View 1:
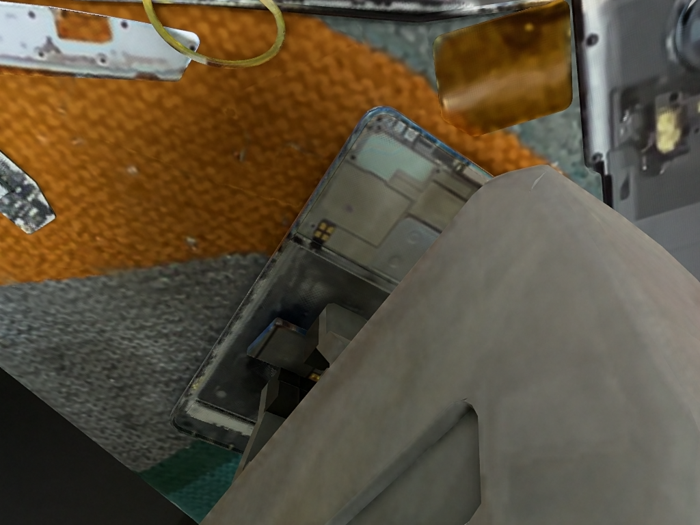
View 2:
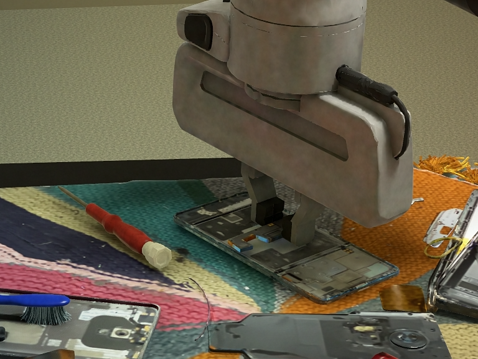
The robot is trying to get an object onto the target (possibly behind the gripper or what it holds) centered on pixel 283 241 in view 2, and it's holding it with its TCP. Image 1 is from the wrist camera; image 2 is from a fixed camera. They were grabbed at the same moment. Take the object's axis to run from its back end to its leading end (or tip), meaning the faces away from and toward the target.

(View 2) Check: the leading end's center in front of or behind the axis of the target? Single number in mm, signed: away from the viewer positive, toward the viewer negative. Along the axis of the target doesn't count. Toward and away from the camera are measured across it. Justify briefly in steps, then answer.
View 2: leading end at (269, 234), target at (283, 241)
View 1: leading end at (340, 367), target at (341, 340)
Let g be the gap along the axis, d the offset away from view 2's camera, and s the offset to the right in view 2
s ≈ -9.9 mm
In view 2 it looks 4.1 mm out along the axis: 0.89 g + 0.45 d = 4.1
In view 1 it looks -0.5 mm across the axis (right is positive): -0.98 d - 0.2 s = -0.5
Solving: g = 3.3 mm, d = 2.5 mm
=> 2.5
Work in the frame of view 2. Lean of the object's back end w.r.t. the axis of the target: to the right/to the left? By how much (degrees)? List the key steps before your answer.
Leading end at (269, 234)
10 mm back along its center line: (270, 221)
If it were straight, that would be at (270, 221)
The difference has a component of 0.3 px to the left
At about 1.47 px/mm, that's 0.3 / 1.47 = 0.2 mm
Its back end leans asin(0.2 / 10) = 1° that way, so its leading end points to the right
=> left, 1°
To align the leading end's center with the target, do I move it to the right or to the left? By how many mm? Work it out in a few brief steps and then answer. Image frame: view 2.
Leading end at (269, 234), target at (283, 241)
Gap along the axis ≈ 3.3 mm
Pushed straight on, it lands at (269, 238)
Its miss has a component of 14.5 px to the left
Scale that way ≈ 1.46 px/mm
Offset = 14.5 / 1.46 = 9.9 mm
=> right, 9.9 mm
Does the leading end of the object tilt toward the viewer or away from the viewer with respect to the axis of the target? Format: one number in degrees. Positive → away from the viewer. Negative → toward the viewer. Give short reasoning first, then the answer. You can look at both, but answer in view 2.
Leading end at (269, 234)
10 mm back along its center line: (270, 221)
If it were straight, that would be at (270, 221)
The difference has a component of 0.1 px toward the viewer
At about 0.65 px/mm, that's 0.1 / 0.65 = 0.2 mm
Its back end leans asin(0.2 / 10) = 1° that way, so its leading end points away from the viewer
=> 1
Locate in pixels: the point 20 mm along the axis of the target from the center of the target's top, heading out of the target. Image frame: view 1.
(342, 380)
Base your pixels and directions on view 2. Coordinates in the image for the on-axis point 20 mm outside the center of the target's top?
(285, 215)
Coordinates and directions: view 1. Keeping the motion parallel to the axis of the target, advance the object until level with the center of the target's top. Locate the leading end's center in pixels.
(340, 361)
